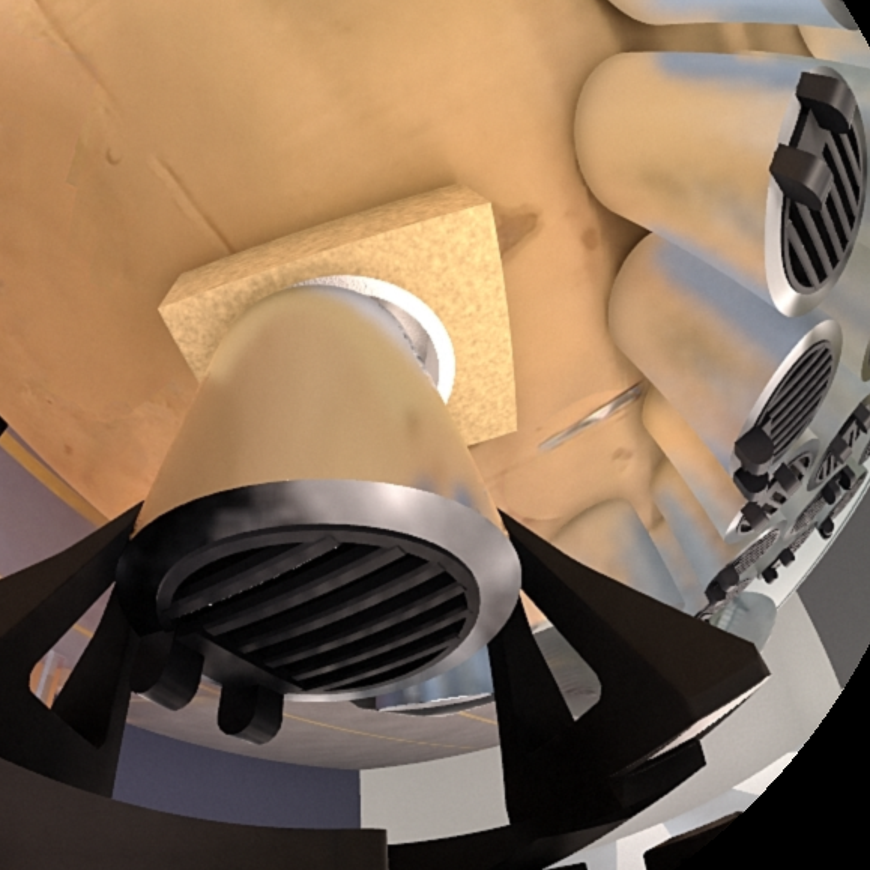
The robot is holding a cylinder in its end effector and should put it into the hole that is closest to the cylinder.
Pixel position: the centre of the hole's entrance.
[340, 385]

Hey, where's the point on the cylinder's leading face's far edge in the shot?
[321, 468]

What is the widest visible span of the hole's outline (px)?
200

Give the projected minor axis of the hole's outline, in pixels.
163

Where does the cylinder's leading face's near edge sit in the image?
[309, 284]

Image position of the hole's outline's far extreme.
[342, 456]

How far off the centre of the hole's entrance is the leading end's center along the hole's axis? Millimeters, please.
7.2 mm

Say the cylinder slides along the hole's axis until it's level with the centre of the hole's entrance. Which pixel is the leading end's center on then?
[316, 375]

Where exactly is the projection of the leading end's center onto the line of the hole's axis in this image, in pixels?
[341, 395]

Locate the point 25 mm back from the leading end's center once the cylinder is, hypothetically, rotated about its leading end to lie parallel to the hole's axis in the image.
[316, 427]

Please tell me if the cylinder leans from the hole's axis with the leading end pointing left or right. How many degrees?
1 degree left

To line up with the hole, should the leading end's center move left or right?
right

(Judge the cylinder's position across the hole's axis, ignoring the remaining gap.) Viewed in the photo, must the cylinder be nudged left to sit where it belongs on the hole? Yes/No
No

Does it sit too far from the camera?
No.

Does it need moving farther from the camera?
Yes.

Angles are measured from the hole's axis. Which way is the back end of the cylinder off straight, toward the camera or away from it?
Toward the camera, by 9°.
